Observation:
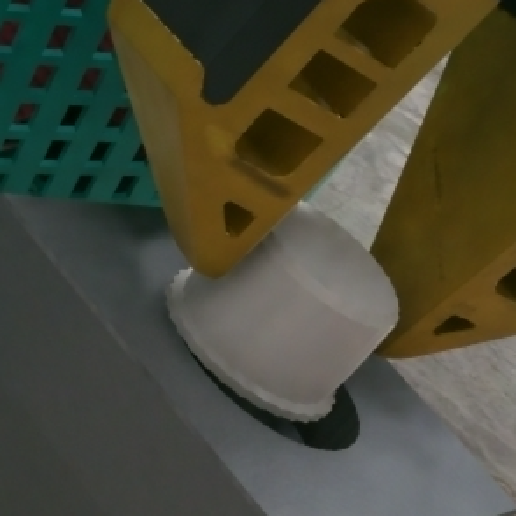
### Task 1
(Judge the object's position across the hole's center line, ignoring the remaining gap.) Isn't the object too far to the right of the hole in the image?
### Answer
No
